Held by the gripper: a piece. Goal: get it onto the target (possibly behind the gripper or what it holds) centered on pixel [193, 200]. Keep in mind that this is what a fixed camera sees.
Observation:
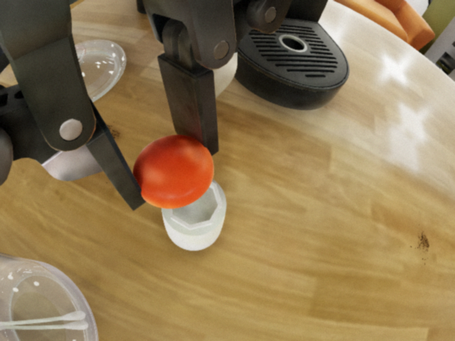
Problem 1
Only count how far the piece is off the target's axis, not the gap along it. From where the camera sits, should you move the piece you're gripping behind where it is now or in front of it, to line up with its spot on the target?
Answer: In front
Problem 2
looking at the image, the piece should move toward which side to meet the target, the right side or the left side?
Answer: the right side
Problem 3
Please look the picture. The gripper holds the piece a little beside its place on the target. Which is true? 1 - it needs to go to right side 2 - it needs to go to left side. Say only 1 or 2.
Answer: 1
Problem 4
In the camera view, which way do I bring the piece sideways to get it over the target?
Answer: To the right
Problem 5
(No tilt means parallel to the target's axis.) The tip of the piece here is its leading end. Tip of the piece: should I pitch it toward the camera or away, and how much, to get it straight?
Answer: Away, 12°
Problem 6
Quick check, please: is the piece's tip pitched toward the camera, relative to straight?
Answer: Yes
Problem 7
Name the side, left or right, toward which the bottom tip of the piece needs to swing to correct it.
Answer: left
